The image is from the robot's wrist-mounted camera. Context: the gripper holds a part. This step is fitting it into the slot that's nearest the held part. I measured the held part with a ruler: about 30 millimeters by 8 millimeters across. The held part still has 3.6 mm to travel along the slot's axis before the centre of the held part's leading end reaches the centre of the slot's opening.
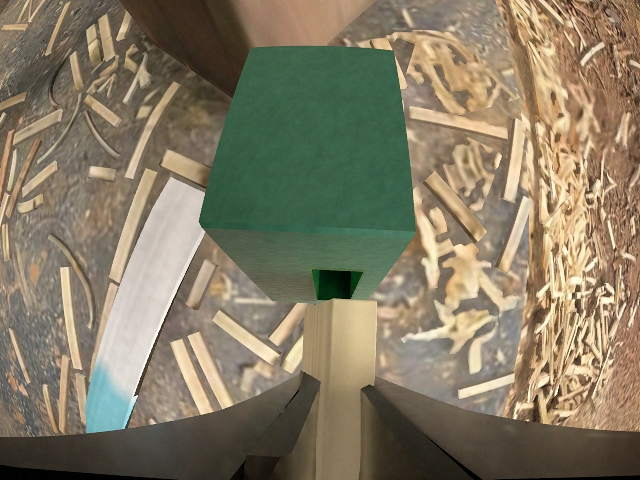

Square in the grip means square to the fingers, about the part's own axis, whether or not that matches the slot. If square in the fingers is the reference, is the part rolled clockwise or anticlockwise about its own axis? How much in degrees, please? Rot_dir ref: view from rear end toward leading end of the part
clockwise, 13 degrees

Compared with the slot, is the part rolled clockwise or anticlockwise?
clockwise

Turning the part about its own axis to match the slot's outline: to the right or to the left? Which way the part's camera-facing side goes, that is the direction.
left

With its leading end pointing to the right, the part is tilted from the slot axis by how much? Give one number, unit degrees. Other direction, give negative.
-1

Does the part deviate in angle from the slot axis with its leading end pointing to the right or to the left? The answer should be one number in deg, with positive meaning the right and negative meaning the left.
-1

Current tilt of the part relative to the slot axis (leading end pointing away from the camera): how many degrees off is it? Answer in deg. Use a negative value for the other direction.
-4

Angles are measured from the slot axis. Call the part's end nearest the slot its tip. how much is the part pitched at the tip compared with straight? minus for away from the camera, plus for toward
+4°
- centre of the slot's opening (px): (334, 288)
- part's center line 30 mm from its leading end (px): (327, 440)
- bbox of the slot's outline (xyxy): [311, 269, 363, 301]
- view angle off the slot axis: 78 degrees
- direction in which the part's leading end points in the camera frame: [0.05, -0.96, 0.28]
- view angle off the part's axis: 86 degrees
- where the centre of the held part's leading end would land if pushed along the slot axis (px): (334, 288)
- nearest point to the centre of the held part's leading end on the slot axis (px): (334, 305)
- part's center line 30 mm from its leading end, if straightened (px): (325, 443)
